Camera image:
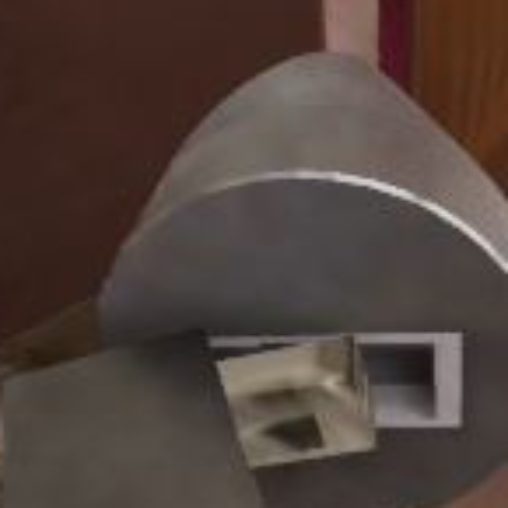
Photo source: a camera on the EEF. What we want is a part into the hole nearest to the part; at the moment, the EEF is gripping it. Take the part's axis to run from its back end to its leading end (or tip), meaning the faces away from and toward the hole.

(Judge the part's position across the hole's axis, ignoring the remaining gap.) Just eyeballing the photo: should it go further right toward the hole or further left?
It should go further right.

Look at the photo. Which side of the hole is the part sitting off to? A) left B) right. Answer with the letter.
A

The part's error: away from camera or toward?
Away from the camera.

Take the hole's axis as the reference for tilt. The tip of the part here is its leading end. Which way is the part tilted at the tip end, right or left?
Left

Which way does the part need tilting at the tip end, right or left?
Right

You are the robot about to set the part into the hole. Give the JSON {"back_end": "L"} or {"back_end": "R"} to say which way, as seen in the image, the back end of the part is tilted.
{"back_end": "R"}

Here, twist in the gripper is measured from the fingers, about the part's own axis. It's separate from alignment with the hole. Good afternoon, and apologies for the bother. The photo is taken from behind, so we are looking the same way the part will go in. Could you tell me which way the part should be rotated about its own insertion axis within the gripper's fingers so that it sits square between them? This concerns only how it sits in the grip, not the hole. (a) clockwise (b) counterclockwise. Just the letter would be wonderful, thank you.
a

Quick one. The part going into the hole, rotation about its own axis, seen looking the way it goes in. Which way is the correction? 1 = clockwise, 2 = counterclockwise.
1

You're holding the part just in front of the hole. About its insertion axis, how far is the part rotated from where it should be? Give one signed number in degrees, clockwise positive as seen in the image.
-9°

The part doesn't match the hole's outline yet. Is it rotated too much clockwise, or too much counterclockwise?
It's rotated too much counterclockwise.
